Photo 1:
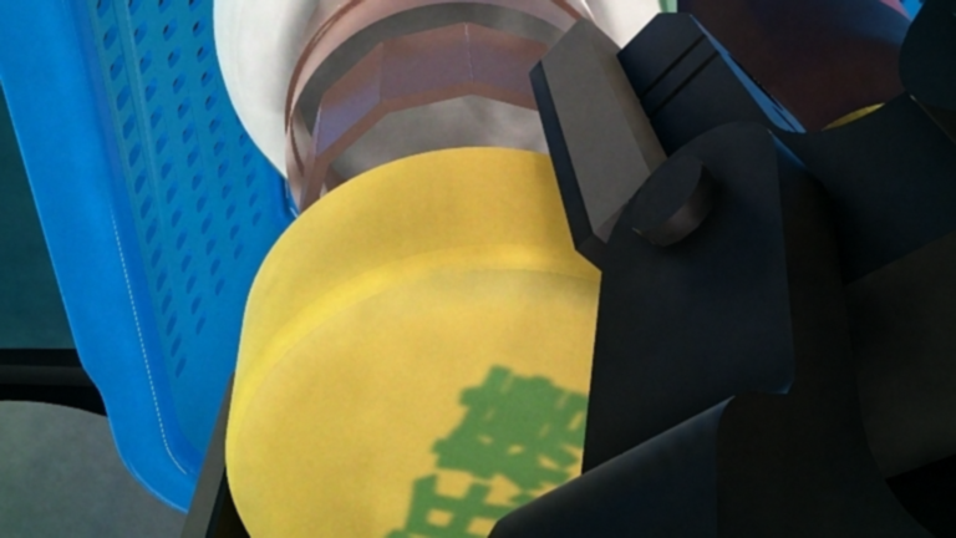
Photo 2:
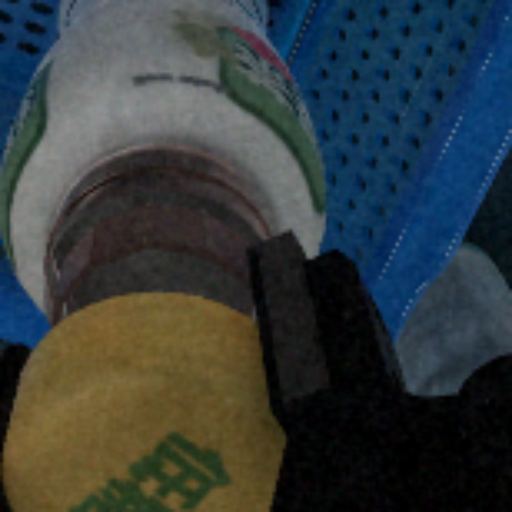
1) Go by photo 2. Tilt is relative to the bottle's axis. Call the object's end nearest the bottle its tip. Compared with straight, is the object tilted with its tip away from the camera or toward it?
It's tilted with its tip toward the camera.
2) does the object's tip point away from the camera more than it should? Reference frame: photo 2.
no
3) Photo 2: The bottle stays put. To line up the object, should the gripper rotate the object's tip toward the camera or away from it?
Rotate the tip 2.6° away from the camera.
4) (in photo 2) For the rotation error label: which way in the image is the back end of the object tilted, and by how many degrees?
Left, 2.1°
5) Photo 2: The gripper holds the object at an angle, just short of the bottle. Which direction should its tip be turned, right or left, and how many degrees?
Left, 2.1 degrees
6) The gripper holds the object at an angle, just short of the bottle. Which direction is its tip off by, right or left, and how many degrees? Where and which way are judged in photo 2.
Right, 2.1 degrees
